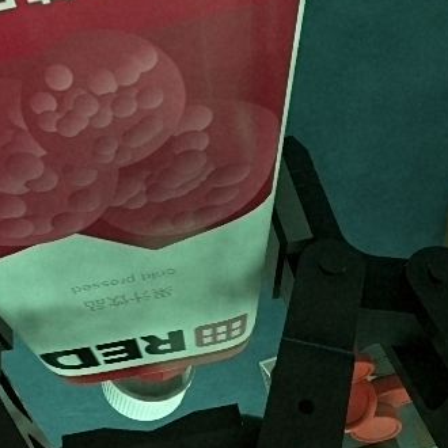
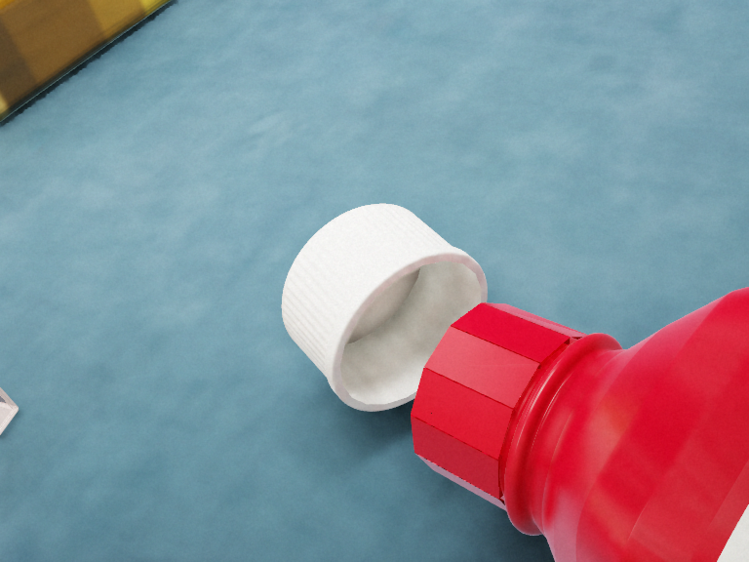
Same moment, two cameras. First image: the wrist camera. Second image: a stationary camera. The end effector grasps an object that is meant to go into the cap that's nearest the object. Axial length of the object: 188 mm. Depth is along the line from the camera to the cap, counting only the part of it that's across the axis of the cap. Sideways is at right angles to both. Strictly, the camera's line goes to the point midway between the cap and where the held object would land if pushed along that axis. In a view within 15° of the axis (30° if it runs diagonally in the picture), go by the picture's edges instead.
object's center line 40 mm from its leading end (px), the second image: (673,480)
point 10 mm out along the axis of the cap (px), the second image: (444,365)
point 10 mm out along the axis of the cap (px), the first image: (152,345)
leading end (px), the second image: (469,386)
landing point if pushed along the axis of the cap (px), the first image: (150,361)
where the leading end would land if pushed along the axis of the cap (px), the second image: (412,330)
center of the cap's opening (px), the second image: (414,335)

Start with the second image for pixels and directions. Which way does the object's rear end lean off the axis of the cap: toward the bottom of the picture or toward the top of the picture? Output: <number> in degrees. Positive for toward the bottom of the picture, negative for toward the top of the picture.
-16.6

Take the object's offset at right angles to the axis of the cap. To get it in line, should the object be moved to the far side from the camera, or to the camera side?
To the far side from the camera, 1.5 mm.

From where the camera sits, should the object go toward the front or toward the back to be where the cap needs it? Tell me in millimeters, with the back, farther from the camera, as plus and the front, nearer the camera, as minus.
+1.5 mm
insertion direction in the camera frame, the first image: [-0.12, 0.54, 0.83]
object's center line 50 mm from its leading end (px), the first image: (139,279)
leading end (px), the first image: (156,338)
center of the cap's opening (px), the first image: (149,357)

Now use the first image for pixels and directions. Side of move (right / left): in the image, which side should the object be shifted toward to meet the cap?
Left

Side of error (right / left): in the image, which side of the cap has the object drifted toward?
Right
